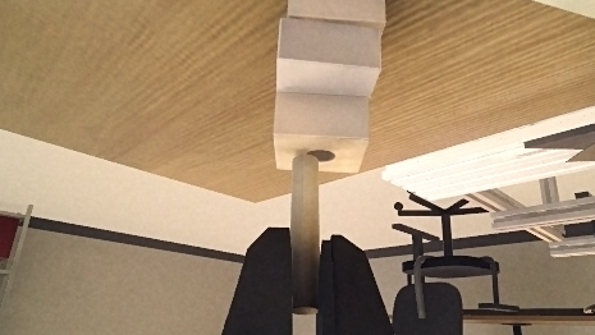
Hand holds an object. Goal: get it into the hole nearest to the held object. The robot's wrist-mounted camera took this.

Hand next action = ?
Tilt the object's rear end 2° left and 12° away from the camera, pivoting on its leading end. Shift the object 4.9 mm right. Then push it straight in.

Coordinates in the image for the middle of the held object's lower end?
(305, 161)

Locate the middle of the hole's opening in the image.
(320, 156)

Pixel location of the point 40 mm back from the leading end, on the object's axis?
(304, 278)

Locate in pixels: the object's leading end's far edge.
(305, 169)

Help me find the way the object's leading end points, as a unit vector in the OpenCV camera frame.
[0.00, -0.85, 0.53]

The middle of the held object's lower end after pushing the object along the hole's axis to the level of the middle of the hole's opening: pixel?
(305, 155)

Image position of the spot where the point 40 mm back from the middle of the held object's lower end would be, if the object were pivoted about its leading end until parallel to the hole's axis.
(299, 285)
